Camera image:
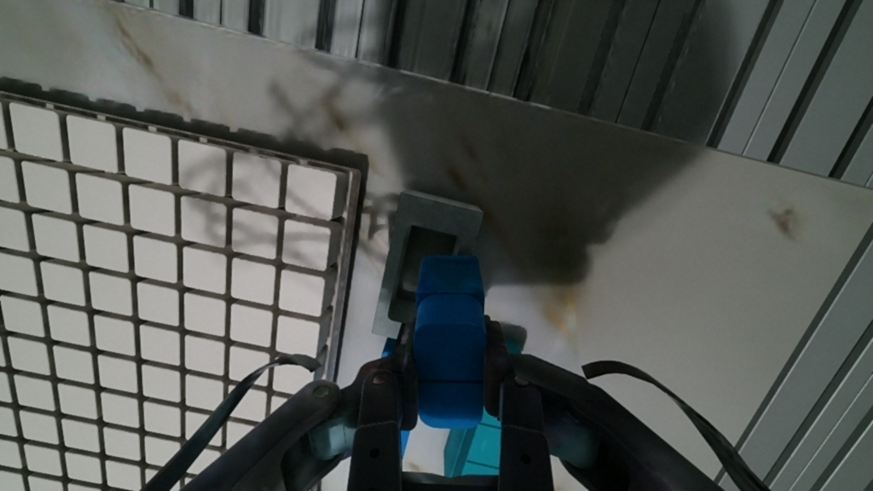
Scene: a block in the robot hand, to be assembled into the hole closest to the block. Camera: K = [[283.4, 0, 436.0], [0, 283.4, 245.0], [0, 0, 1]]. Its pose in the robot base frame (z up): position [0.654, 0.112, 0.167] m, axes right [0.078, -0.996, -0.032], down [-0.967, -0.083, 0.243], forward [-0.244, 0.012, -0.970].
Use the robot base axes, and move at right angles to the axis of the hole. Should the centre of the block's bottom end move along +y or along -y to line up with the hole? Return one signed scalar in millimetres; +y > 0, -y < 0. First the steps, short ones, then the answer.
Move right ≈ -18.1 mm, along [0.00, -1.00, 0.00]
Move farther from the camera ≈ -9.4 mm, along [-1.00, 0.00, 0.00]
y: -18.1 × -1.0 + -9.4 × 0.0 = 18.1 mm
Answer: +18.1

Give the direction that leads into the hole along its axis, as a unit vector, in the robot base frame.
[0.00, 0.00, -1.00]

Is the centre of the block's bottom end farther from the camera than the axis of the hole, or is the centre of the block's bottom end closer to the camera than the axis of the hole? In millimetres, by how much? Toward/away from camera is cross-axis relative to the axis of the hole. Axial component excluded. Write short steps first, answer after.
Leading end at (450, 303), hole at (422, 279)
Gap along the axis ≈ 10.9 mm
Pushed straight in, it lands at (449, 296)
Its miss has a component of 13.7 px farther from the camera
Scale that way ≈ 1.46 px/mm
Offset = 13.7 / 1.46 = 9.4 mm
Answer: farther, 9.4 mm

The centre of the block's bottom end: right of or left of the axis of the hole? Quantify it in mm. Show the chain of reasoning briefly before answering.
Leading end at (450, 303), hole at (422, 279)
Gap along the axis ≈ 10.9 mm
Pushed straight in, it lands at (449, 296)
Its miss has a component of 28.4 px right
Scale that way ≈ 1.57 px/mm
Offset = 28.4 / 1.57 = 18.1 mm
Answer: right, 18.1 mm

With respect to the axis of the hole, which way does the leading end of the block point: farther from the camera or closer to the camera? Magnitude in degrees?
closer, 9°

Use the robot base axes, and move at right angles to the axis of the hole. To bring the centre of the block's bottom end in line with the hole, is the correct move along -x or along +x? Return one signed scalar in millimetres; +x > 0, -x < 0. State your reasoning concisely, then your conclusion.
Move right ≈ -18.1 mm, along [0.00, -1.00, 0.00]
Move farther from the camera ≈ -9.4 mm, along [-1.00, 0.00, 0.00]
x: -18.1 × 0.0 + -9.4 × -1.0 = 9.4 mm
Answer: +9.4

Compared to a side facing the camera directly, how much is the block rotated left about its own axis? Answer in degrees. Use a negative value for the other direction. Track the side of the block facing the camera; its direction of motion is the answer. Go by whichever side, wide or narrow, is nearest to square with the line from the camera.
0

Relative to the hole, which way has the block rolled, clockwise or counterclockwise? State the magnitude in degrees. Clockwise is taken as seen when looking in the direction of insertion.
counterclockwise, 15°

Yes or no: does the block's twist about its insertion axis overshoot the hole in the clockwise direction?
No
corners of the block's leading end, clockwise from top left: (421, 255), (479, 255), (475, 345), (425, 344)
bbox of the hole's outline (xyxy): [386, 223, 462, 331]
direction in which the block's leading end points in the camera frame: [0.04, -0.39, 0.92]
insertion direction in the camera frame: [0.03, -0.24, 0.97]
